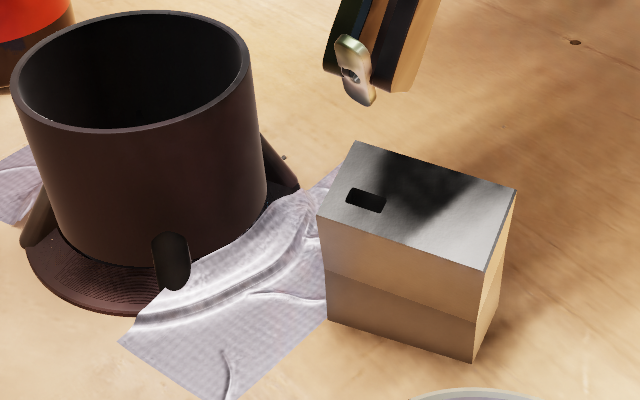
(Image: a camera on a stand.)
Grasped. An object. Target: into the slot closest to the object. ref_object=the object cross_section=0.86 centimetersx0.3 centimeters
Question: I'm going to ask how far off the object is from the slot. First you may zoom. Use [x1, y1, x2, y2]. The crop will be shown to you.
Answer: [230, 0, 500, 270]
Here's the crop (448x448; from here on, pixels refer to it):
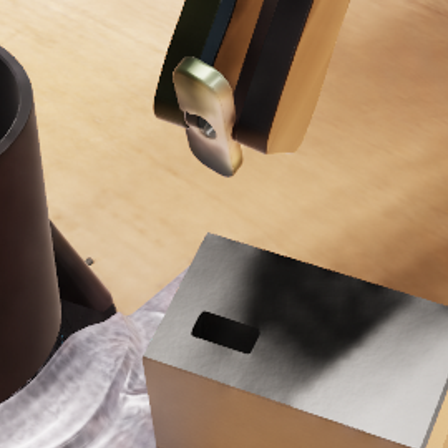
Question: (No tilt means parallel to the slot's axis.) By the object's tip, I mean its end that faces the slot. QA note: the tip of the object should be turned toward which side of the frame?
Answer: Left
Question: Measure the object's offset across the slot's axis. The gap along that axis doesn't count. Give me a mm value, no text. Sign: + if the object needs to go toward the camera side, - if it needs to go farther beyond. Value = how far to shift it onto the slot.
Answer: 9
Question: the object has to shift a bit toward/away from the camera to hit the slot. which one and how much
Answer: toward, 9 mm
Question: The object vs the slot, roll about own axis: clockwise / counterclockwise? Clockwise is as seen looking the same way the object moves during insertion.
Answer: clockwise
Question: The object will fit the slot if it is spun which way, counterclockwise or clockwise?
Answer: counterclockwise
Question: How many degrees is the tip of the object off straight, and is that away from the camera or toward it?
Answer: 11°, away from the camera
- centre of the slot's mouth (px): x=225, y=332
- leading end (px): x=218, y=164
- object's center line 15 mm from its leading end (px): x=208, y=115
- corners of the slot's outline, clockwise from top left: x=202, y=310, x=262, y=329, x=249, y=355, x=189, y=335
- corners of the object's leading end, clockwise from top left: x=205, y=146, x=243, y=168, x=231, y=183, x=194, y=160
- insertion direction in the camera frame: [0.08, 0.54, 0.84]
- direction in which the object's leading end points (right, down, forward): [0.14, 0.36, 0.92]
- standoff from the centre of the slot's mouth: 33 mm
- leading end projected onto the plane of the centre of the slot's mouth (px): x=226, y=287
